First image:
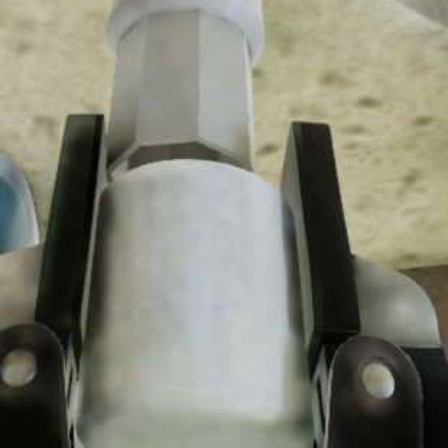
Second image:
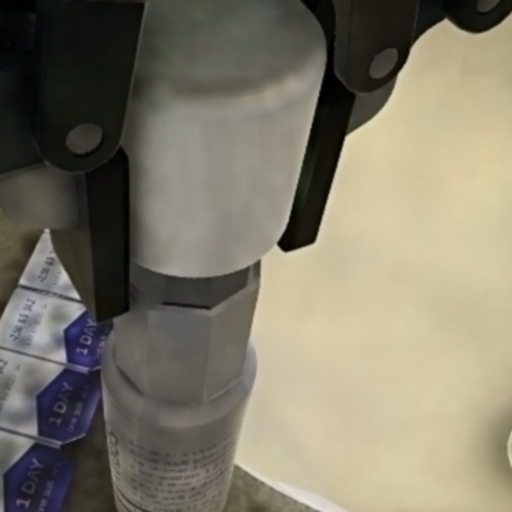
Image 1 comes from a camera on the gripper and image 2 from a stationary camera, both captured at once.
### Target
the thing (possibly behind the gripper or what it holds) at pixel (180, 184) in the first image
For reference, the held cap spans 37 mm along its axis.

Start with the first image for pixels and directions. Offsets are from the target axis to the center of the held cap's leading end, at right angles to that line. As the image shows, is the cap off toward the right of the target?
Yes

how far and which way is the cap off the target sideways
2.5 mm right

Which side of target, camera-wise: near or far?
Near.

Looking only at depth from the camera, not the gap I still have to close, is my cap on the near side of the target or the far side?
It's on the near side.

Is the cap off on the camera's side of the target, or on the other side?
the camera's side
